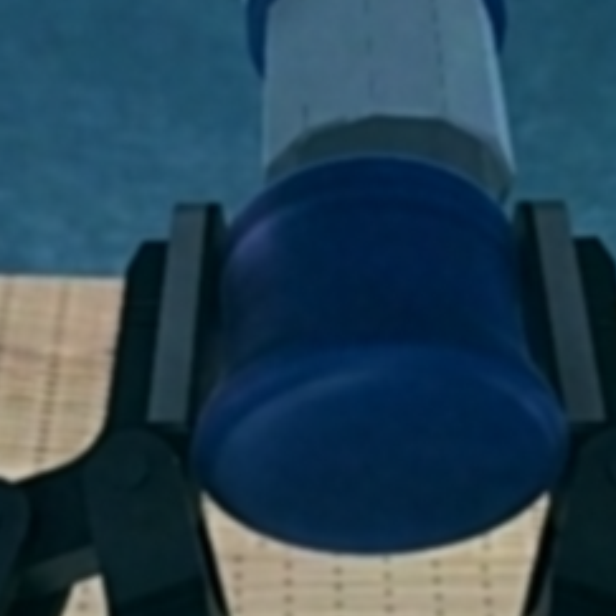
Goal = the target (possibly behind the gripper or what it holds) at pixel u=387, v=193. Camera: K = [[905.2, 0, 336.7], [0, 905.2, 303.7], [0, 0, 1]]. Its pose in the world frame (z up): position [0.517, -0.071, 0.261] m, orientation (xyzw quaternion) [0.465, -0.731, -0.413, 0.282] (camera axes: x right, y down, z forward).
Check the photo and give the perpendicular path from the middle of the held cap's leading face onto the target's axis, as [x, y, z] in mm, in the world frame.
[2.6, -4.9, 0.0]

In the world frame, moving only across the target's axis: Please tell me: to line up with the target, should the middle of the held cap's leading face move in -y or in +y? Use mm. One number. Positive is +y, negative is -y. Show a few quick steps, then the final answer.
Move right ≈ 3.8 mm, along [-0.34, -0.94, 0.00]
Move away from the camera ≈ -4.1 mm, along [-0.94, 0.34, 0.00]
y: 3.8 × -0.94 + -4.1 × 0.34 = -5.0 mm
Final answer: -5.0

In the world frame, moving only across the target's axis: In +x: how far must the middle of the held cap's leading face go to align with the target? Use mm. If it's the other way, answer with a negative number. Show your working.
Move right ≈ 3.8 mm, along [-0.34, -0.94, 0.00]
Move away from the camera ≈ -4.1 mm, along [-0.94, 0.34, 0.00]
x: 3.8 × -0.34 + -4.1 × -0.94 = 2.6 mm
Final answer: +2.6

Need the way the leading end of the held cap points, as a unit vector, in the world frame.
[-0.18, 0.08, -0.98]

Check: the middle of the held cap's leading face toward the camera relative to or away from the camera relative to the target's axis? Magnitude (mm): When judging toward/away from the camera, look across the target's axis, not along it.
Away, 4.1 mm

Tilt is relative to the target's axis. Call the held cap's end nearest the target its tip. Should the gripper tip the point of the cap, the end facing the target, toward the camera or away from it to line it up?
Toward the camera

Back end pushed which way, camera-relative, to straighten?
Away from the camera.
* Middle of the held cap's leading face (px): x=368, y=269
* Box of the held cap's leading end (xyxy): [220, 154, 516, 359]
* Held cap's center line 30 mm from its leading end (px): x=378, y=429
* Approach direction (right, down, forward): [-0.03, -0.87, 0.50]
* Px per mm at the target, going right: 6.2
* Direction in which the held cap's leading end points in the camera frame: [-0.02, -0.75, 0.66]
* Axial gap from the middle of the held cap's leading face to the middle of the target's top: 11.6 mm
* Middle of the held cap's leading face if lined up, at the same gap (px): x=391, y=254
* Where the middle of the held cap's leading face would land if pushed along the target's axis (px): x=364, y=210
